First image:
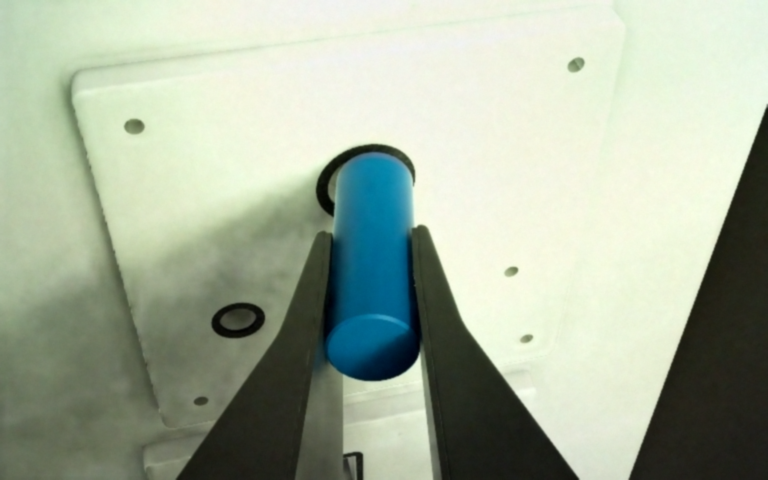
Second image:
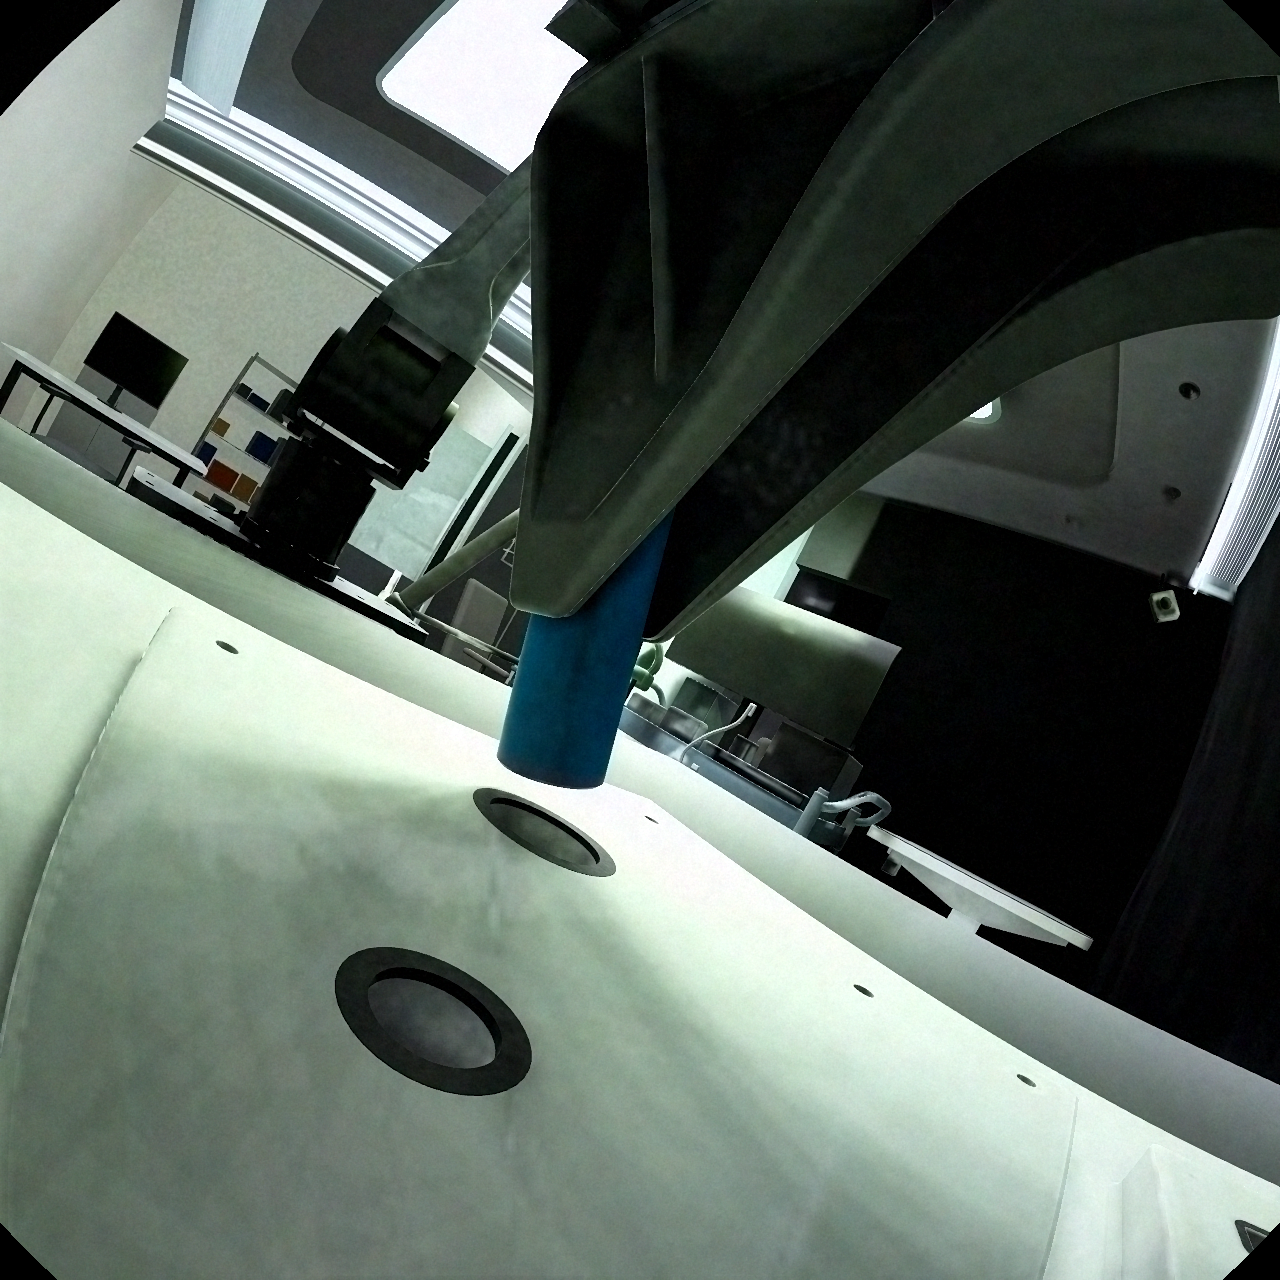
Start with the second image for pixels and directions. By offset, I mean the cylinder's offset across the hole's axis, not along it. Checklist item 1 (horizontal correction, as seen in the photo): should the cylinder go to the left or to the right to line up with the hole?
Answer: Right
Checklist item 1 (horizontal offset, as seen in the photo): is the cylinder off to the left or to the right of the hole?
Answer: Left
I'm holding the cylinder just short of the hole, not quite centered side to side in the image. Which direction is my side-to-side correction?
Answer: Rightward.
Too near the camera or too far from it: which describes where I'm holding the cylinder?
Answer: Too far from it.
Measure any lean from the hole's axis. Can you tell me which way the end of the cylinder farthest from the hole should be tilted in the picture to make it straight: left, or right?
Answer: Right
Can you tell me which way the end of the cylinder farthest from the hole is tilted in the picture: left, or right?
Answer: Left
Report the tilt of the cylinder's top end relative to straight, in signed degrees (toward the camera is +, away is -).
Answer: +4°
